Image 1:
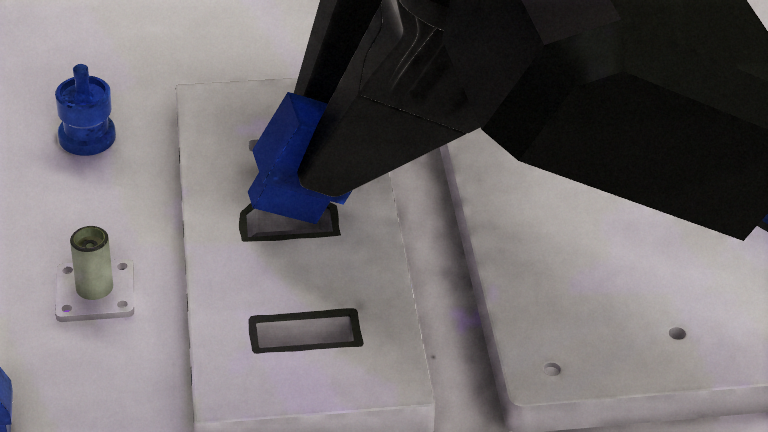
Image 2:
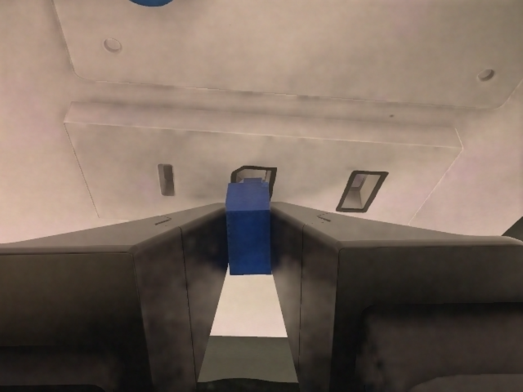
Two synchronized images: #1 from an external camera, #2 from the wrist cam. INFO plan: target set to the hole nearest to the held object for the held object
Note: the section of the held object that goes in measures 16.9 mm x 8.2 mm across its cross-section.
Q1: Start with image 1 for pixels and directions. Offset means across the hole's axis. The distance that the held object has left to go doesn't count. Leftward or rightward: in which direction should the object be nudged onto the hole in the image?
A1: Rightward

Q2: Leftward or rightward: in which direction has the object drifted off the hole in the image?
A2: Leftward

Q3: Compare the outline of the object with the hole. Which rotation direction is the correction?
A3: Clockwise

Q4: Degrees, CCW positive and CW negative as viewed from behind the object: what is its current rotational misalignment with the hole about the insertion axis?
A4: 8°

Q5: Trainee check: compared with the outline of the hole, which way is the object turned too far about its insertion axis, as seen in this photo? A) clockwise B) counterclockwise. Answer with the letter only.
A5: B

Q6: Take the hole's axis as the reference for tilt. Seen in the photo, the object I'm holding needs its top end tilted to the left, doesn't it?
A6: Yes

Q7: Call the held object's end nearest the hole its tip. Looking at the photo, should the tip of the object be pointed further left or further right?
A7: It should be pointed further right.

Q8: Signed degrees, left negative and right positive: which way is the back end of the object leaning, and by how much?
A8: +28°

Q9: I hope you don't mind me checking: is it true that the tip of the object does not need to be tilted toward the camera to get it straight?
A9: Yes
